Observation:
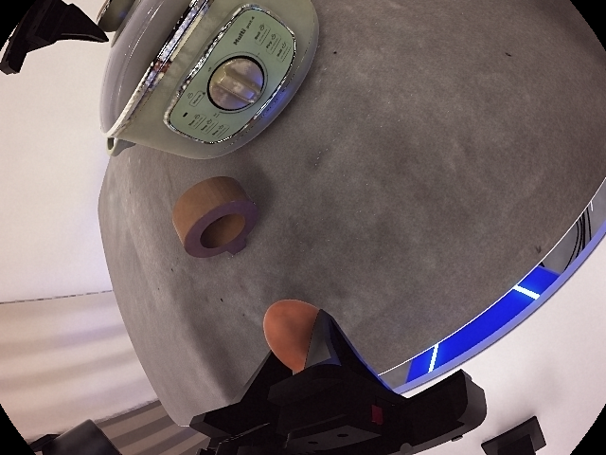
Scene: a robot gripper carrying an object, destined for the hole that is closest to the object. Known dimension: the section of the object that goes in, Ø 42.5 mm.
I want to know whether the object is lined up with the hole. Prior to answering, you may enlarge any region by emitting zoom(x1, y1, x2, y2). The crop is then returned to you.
zoom(130, 150, 370, 390)
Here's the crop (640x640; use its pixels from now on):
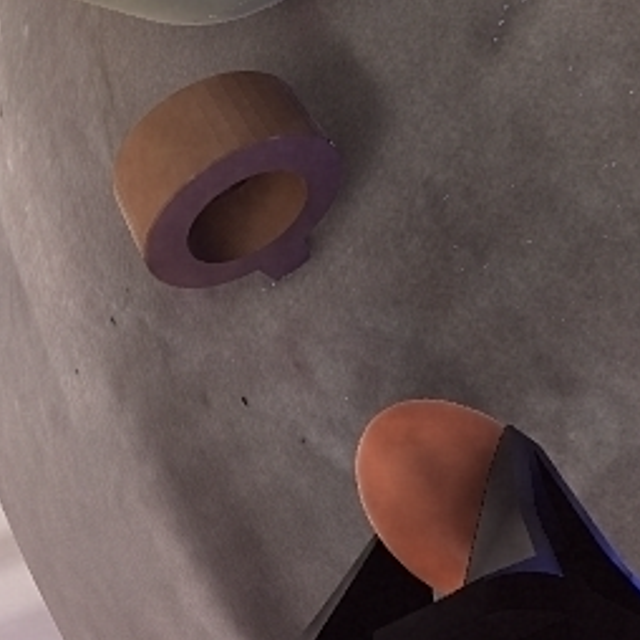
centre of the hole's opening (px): [248, 219]
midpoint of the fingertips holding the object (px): [467, 482]
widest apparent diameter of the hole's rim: 135 px
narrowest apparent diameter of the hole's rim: 69 px
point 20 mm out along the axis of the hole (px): [277, 267]
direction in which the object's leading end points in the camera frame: [-0.72, -0.62, 0.30]
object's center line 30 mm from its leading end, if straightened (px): [445, 515]
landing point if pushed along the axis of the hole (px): [230, 190]
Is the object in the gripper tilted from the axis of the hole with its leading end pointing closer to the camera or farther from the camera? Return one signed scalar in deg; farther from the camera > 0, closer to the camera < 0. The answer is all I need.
1
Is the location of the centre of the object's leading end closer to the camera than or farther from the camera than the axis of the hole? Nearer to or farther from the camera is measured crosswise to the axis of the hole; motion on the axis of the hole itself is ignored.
closer
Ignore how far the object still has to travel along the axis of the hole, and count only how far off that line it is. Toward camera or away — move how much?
20 mm away from the camera.
